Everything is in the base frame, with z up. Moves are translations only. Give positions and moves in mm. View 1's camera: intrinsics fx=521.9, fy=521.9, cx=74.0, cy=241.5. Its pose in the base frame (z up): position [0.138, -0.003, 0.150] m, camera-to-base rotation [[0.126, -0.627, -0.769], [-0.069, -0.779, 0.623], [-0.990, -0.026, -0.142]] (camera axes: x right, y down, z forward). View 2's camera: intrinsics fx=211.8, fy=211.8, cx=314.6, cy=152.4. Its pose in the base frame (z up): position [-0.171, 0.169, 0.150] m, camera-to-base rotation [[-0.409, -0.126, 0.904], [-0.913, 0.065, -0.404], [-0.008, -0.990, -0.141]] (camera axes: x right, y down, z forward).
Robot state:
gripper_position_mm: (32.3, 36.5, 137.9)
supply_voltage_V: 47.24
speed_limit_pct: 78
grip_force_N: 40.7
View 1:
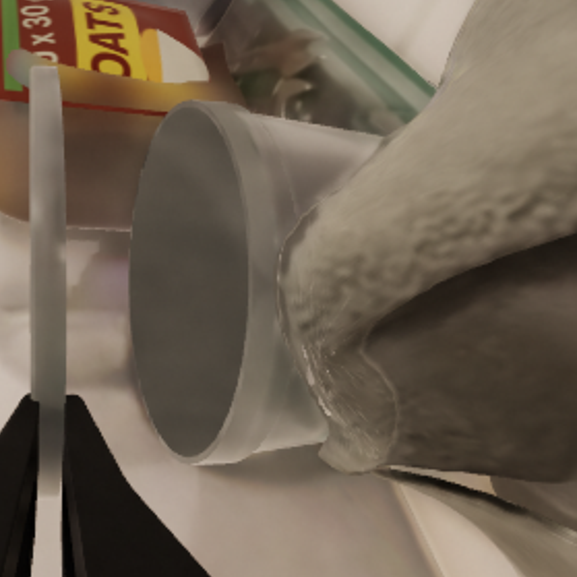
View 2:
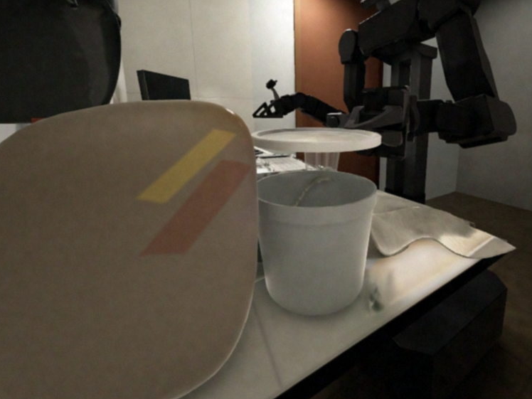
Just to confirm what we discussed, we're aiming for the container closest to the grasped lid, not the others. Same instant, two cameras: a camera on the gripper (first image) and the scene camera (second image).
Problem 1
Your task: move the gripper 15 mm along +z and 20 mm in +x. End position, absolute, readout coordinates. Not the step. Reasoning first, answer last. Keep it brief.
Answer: Now at (32.3, 36.5, 137.9)
Move by (20.0, 0.0, 15.0)
x: 32.3 + 20.0 = 52.3
y: 36.5 + 0.0 = 36.5
z: 137.9 + 15.0 = 152.9
So: (52.3, 36.5, 152.9)
